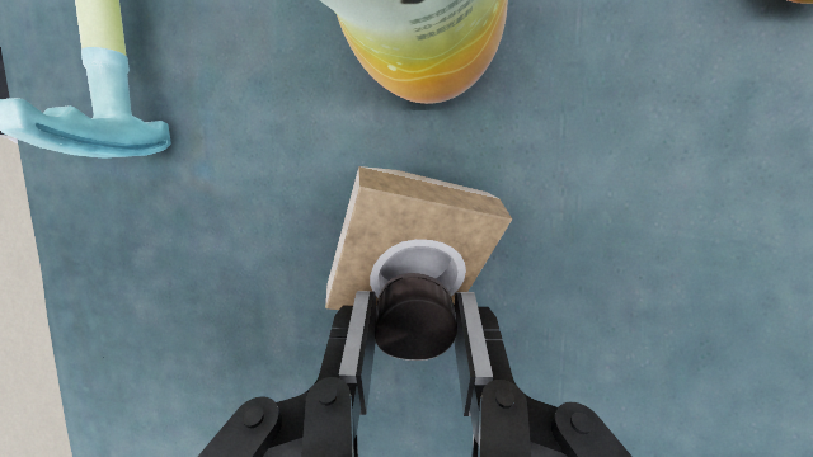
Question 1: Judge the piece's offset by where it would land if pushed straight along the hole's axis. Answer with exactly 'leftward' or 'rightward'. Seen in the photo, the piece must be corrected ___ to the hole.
rightward
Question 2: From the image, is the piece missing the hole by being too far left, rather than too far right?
Yes
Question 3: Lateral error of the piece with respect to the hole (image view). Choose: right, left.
Left
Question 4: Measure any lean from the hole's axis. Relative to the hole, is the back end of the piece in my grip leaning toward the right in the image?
No
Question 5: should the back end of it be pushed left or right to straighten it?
right
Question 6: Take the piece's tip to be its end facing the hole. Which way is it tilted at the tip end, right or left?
right
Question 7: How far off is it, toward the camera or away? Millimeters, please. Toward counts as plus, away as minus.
-10.3 mm
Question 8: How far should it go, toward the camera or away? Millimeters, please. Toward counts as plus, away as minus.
+10.3 mm
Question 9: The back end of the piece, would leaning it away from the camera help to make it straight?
Yes
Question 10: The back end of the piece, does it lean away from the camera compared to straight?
No
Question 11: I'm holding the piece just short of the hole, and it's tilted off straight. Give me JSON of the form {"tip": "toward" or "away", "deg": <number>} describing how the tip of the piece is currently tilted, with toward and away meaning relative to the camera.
{"tip": "away", "deg": 15}
